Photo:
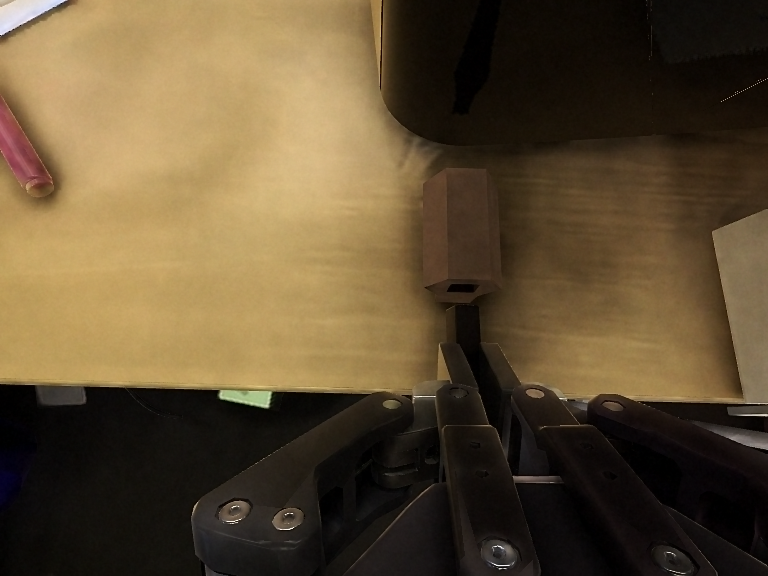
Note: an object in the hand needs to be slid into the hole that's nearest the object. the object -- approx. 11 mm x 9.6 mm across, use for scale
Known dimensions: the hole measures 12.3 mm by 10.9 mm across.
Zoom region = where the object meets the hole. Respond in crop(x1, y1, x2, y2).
crop(410, 280, 510, 380)
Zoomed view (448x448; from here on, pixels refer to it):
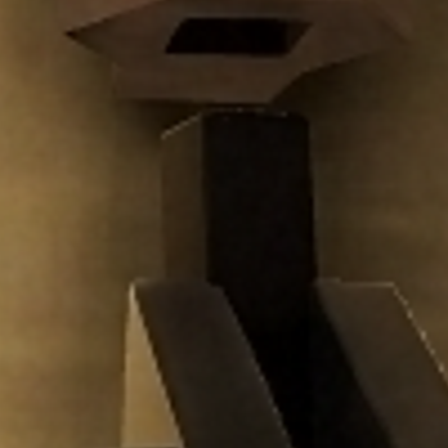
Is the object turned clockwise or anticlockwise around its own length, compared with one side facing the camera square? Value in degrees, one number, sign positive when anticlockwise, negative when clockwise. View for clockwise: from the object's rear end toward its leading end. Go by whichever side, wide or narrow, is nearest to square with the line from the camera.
-23
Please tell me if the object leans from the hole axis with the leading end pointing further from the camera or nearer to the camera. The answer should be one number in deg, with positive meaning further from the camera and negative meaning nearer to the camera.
-1
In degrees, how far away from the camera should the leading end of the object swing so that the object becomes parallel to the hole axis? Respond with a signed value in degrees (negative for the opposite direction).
1
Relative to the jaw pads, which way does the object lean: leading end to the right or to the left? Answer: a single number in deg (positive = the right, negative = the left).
-1
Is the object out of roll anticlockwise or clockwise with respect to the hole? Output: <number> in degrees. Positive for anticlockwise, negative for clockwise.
-13
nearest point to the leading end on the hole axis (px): (238, 122)
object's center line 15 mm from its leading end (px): (240, 300)
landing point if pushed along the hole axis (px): (230, 37)
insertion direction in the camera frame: [0.02, -0.97, 0.25]
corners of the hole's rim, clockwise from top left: (183, 17), (315, 20), (285, 56), (162, 54)
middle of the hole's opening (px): (236, 37)
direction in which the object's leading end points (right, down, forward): [0.00, -0.97, 0.25]
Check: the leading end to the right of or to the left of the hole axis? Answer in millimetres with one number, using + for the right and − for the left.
-0.5
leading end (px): (232, 121)
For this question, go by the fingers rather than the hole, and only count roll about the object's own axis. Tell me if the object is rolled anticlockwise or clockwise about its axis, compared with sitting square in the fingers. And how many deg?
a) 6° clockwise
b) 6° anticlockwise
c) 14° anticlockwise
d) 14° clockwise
d
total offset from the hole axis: 0.5 mm
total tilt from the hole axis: 1°
